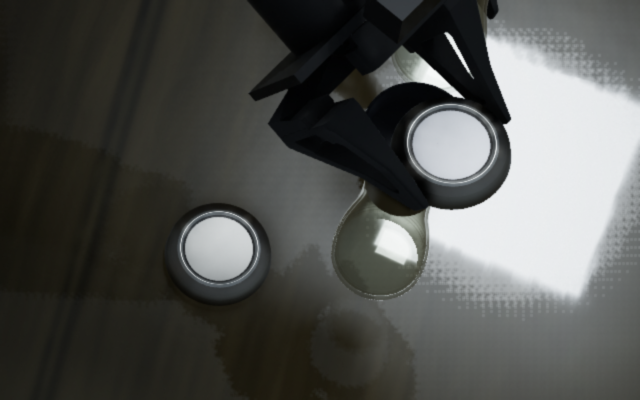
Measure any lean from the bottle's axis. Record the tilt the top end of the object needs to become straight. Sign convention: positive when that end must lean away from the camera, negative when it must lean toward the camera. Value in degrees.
-3°

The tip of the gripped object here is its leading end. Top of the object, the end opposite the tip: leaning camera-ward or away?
Away

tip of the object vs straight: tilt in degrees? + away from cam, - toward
-3°

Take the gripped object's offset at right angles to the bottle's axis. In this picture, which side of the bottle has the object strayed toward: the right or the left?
It has strayed toward the right.

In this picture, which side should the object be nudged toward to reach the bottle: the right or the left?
It should be nudged toward the left.

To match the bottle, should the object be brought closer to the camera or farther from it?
Farther

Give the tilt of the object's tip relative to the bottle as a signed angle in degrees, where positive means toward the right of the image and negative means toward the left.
+6°

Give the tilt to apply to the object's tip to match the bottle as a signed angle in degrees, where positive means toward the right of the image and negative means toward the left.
-6°

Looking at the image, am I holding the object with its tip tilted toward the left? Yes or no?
No
